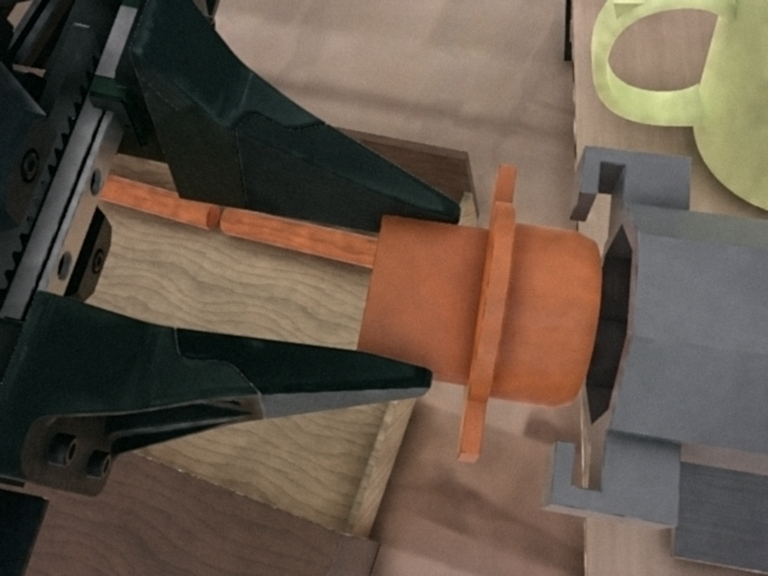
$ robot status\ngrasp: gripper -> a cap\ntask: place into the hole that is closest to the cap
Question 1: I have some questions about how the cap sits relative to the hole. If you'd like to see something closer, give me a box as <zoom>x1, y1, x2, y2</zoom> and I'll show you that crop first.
<zoom>340, 110, 740, 510</zoom>
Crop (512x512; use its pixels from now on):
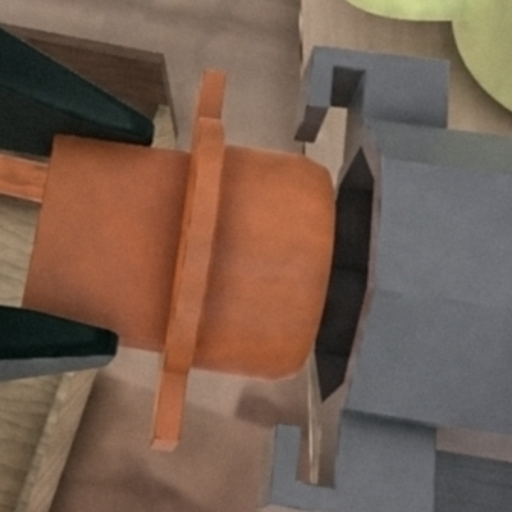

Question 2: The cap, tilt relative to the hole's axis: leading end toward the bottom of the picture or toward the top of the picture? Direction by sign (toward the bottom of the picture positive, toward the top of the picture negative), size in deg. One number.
1

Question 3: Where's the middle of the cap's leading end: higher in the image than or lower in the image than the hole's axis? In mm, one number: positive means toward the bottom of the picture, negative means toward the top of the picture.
0

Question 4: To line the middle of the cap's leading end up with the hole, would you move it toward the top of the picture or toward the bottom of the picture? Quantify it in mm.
0 mm

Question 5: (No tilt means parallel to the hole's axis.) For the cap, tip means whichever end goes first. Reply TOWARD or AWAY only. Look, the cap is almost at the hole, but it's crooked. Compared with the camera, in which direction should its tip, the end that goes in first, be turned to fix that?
TOWARD

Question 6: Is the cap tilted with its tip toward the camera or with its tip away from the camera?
It's tilted 2° with its tip away from the camera.

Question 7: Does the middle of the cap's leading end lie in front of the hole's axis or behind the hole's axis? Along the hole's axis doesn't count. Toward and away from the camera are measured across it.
behind

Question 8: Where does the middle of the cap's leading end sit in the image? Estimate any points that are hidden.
(307, 271)

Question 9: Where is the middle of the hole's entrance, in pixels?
(341, 275)

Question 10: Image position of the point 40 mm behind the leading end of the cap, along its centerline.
(73, 235)

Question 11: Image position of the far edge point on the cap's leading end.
(289, 269)

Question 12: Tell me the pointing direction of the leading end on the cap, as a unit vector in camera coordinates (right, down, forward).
[0.98, 0.15, -0.09]

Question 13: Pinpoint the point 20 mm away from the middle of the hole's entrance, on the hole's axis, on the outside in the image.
(219, 257)

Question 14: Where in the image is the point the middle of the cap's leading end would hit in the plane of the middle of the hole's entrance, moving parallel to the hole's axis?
(339, 276)

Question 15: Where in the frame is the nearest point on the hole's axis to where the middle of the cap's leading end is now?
(309, 270)

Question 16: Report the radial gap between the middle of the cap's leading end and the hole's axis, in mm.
2 mm
